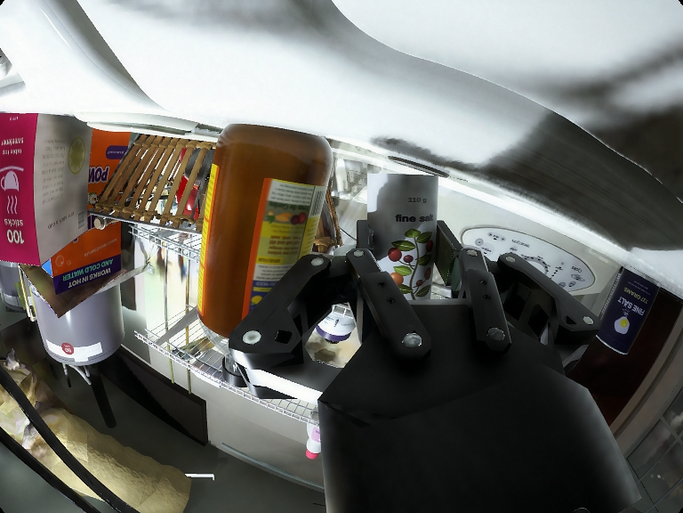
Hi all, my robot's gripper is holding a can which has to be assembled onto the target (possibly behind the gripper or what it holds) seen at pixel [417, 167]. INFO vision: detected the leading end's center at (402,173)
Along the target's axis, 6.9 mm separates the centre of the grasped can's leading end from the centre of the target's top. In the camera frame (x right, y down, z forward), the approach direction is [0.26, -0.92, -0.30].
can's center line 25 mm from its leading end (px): (402,217)
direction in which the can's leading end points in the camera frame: [-0.01, -0.96, -0.28]
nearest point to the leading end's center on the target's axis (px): (414,178)
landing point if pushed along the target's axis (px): (406,162)
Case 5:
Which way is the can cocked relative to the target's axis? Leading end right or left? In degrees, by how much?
left, 16°
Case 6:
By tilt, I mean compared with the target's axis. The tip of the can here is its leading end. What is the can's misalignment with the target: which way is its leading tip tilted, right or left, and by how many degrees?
Left, 16 degrees
